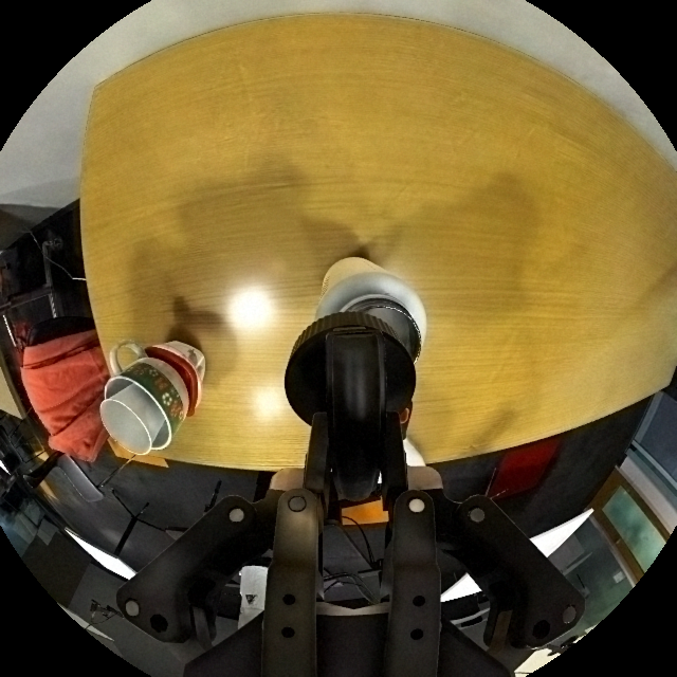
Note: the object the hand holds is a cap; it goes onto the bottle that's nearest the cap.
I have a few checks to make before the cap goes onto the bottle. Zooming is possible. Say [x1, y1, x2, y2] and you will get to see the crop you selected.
[210, 290, 440, 520]
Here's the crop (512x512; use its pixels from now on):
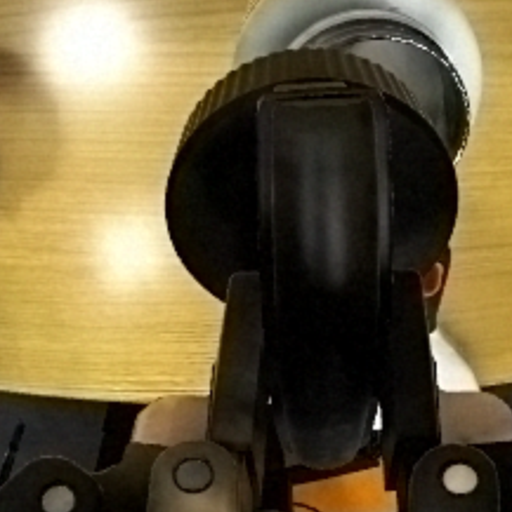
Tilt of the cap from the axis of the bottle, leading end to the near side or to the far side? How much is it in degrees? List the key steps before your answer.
If it were straight, the cap would be seen about 27° from end-on
It's seen about 30° from end-on
Its rear end leans 30 - 27 = 3° to the far side, so its leading end points to the near side
Final answer: Near side, 3°
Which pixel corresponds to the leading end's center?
[308, 171]
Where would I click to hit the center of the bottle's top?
[375, 130]
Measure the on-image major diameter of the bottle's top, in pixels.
198 px
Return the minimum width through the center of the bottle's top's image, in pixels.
179 px
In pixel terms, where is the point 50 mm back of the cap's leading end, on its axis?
[322, 302]
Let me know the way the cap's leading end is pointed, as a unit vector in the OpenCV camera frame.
[-0.02, -0.40, 0.91]
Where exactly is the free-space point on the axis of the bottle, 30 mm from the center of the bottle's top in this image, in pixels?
[395, 178]
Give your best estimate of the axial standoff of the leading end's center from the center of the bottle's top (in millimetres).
20.7 mm
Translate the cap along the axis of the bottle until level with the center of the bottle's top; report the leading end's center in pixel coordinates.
[304, 139]
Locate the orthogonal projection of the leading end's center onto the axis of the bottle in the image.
[388, 161]
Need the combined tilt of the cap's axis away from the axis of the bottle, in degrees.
3°
